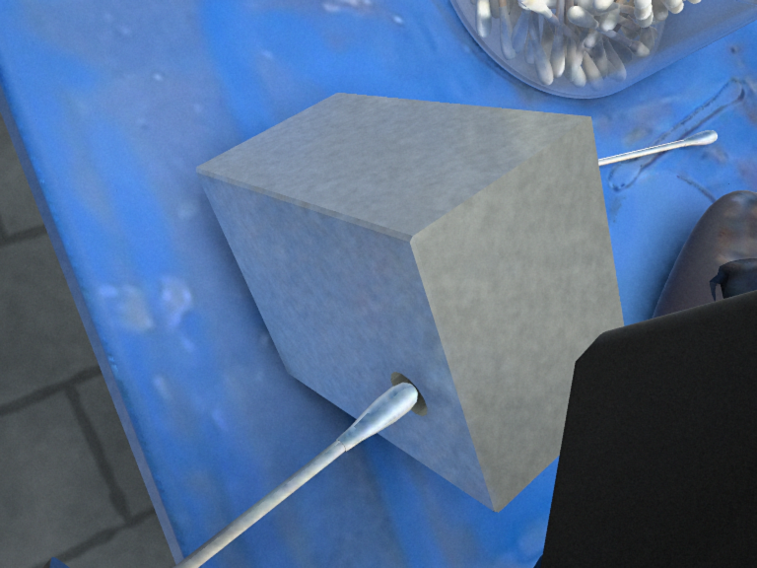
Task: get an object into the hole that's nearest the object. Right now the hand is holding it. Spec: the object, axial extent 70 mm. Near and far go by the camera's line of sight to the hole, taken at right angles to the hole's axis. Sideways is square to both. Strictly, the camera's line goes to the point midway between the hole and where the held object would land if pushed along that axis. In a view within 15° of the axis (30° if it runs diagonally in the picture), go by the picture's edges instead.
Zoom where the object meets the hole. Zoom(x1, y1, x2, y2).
zoom(260, 290, 500, 530)
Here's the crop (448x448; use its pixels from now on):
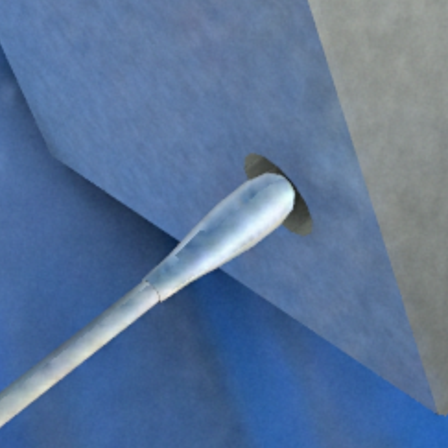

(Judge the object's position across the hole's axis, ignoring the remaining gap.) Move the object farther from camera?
Yes

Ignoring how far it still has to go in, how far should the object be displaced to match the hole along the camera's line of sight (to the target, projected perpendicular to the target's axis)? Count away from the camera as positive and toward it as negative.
+8.9 mm

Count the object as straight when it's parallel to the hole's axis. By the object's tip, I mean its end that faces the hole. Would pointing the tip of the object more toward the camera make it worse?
No
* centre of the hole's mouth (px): (277, 194)
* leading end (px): (286, 184)
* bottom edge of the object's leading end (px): (301, 203)
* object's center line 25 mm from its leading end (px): (50, 371)
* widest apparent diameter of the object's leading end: 46 px
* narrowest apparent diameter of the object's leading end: 20 px
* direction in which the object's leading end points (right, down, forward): [0.73, -0.49, 0.47]
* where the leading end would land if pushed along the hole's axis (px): (306, 168)
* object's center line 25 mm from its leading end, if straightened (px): (47, 373)
